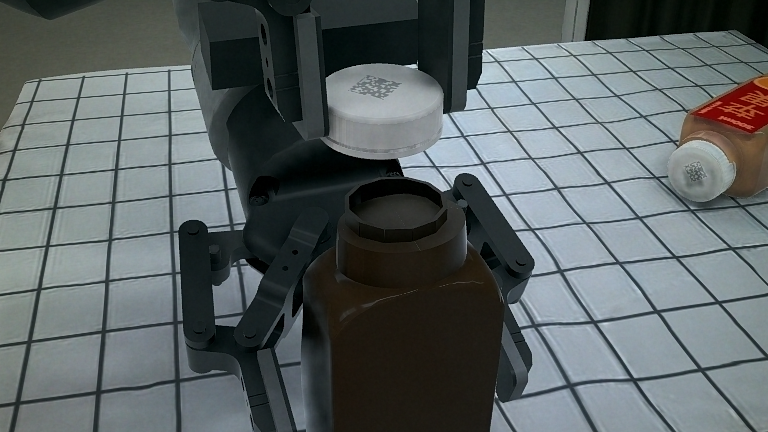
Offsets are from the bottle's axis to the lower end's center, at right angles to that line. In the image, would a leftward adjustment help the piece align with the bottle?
No
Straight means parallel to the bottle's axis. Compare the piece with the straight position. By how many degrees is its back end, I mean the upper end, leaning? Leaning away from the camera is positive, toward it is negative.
-4°
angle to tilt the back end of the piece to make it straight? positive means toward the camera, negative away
-4°
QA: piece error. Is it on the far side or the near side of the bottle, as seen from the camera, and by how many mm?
Far side, 6 mm
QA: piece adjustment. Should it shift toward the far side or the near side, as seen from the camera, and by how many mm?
Near side, 6 mm
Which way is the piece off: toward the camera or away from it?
Away from the camera, 6 mm.
